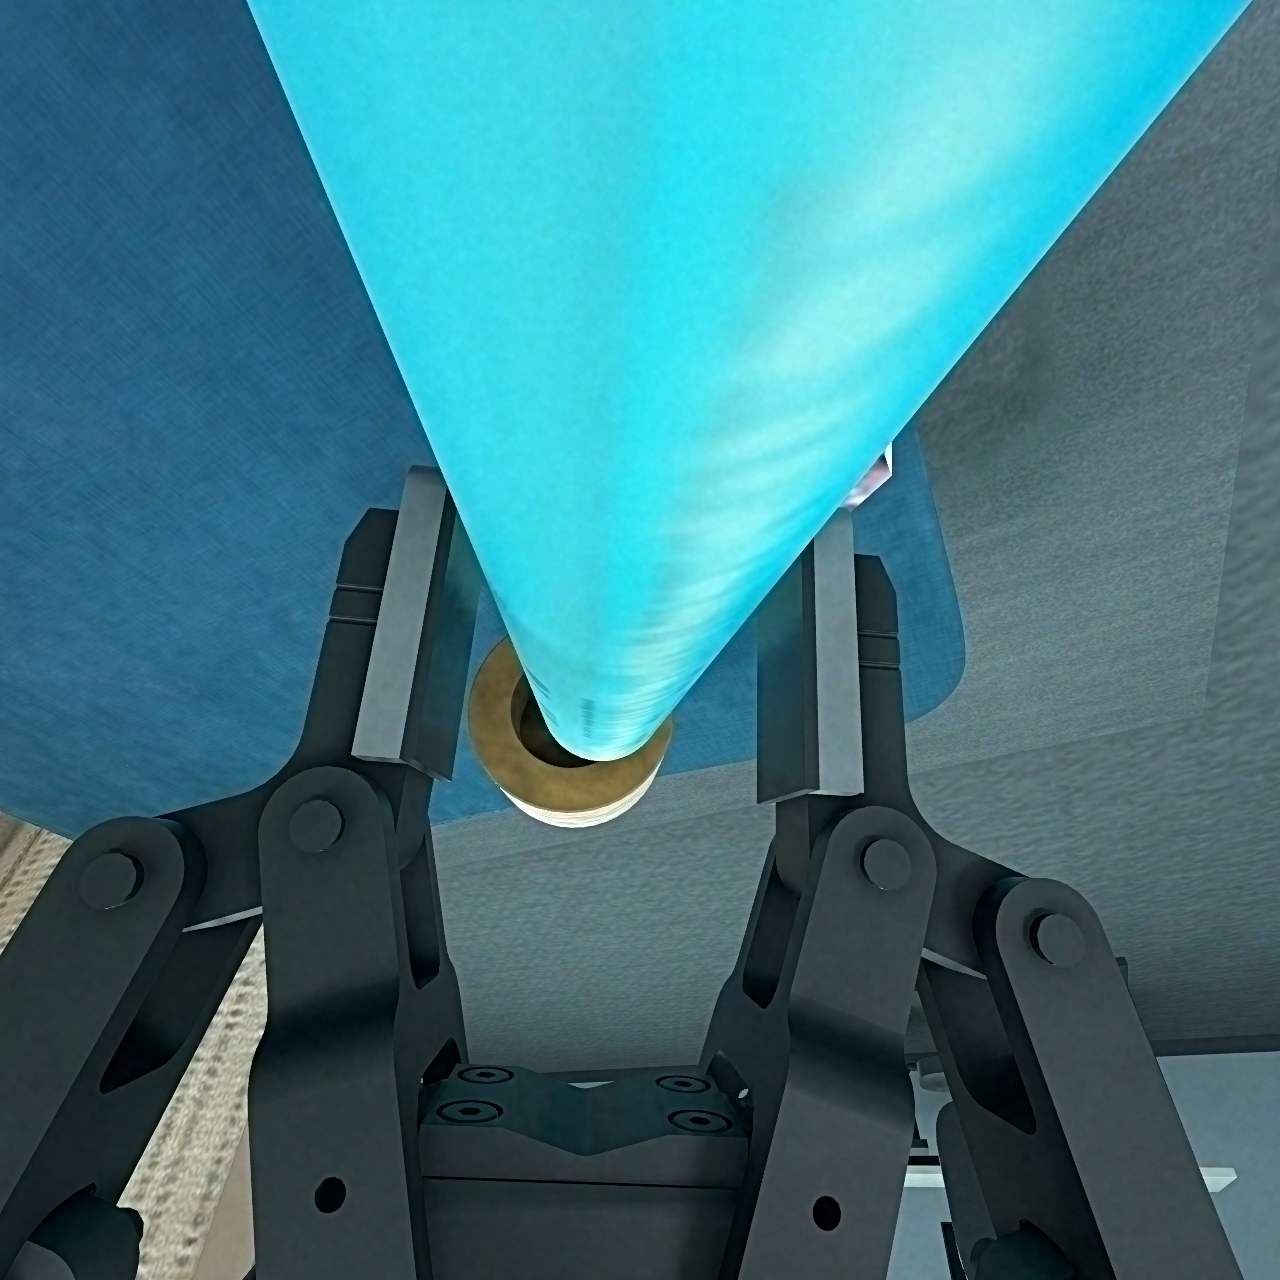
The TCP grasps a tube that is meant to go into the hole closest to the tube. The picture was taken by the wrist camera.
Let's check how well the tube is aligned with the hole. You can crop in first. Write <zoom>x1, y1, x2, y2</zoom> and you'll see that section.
<zoom>370, 340, 860, 830</zoom>
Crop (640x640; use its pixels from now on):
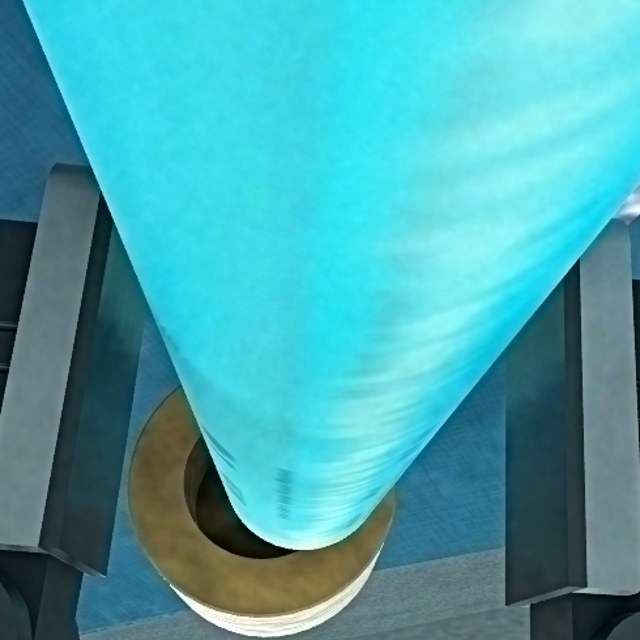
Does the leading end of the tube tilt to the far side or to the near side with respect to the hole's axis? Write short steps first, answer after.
If it were straight, the tube would be seen about 16° from end-on
It's seen about 9° from end-on
Its tail end leans 16 - 9 = 7° to the near side, so its leading end points to the far side
Answer: Far side
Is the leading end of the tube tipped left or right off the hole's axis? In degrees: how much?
Left, 1°
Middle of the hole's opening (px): x=263, y=479
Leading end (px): x=303, y=472
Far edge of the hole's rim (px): x=258, y=404
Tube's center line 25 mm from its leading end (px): x=305, y=455
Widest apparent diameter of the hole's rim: 160 px
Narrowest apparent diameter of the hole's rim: 153 px
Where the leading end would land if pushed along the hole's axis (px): x=303, y=483
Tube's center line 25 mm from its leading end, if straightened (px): x=303, y=444
